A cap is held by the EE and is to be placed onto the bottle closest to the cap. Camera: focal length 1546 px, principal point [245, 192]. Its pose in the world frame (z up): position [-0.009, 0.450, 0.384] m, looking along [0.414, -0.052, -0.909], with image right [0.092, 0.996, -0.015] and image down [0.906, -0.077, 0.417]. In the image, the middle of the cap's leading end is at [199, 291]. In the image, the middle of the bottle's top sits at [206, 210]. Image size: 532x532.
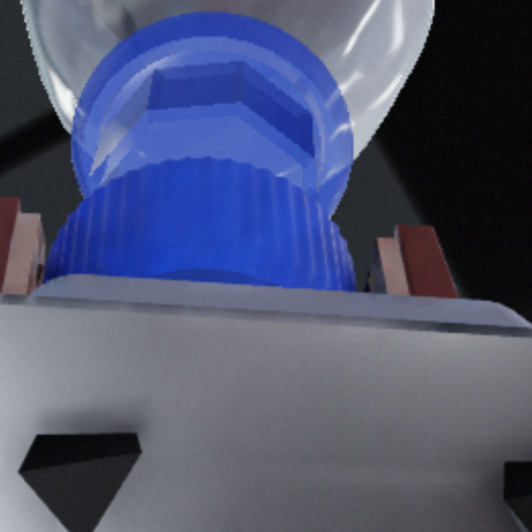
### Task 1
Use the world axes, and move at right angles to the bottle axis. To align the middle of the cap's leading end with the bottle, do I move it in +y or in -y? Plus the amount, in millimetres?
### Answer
1 mm +y

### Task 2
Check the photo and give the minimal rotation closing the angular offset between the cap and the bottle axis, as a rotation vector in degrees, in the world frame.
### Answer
[2, -7, 0]

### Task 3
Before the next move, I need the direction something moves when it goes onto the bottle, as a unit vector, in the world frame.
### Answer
[0.00, 0.00, -1.00]

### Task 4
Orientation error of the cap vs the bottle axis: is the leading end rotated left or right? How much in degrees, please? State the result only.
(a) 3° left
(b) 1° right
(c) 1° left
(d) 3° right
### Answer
a

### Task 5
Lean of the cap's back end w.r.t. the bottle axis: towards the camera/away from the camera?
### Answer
away

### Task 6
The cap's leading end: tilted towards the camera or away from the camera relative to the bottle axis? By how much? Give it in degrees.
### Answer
7° towards

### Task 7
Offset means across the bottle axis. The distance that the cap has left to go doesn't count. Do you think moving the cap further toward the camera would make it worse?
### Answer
No

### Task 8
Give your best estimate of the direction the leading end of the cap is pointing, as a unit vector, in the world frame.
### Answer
[-0.12, -0.04, -0.99]

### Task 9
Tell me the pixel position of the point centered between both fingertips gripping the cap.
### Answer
[199, 320]

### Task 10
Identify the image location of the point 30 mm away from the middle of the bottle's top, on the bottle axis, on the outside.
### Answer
[193, 359]

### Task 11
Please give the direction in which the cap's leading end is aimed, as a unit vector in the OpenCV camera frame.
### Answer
[-0.03, -0.52, 0.85]

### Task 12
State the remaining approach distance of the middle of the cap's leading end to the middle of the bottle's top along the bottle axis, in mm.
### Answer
12 mm

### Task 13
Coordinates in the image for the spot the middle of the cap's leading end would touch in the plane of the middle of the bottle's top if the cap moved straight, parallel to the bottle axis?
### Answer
[204, 236]
